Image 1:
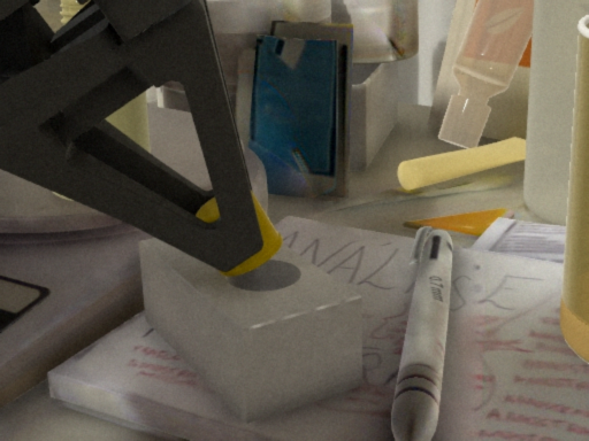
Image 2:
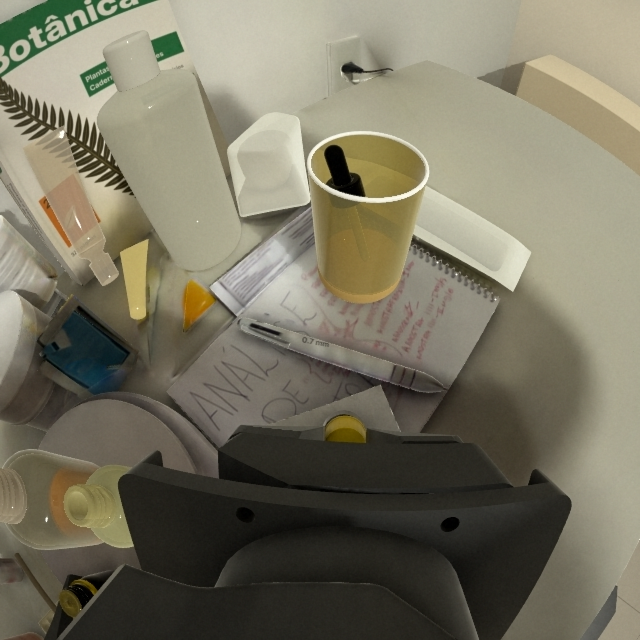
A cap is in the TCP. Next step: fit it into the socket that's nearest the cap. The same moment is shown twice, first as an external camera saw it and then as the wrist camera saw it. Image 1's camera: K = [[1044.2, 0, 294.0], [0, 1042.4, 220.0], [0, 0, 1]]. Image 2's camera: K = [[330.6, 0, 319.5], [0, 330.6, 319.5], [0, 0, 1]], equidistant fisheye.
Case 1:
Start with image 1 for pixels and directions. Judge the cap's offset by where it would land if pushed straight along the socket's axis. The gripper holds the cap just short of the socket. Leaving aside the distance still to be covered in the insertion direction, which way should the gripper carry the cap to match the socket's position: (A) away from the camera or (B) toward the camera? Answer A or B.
A
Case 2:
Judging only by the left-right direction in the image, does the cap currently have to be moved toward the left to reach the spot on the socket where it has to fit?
No
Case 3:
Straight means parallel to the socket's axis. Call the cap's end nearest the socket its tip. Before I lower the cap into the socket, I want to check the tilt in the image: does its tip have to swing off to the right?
No
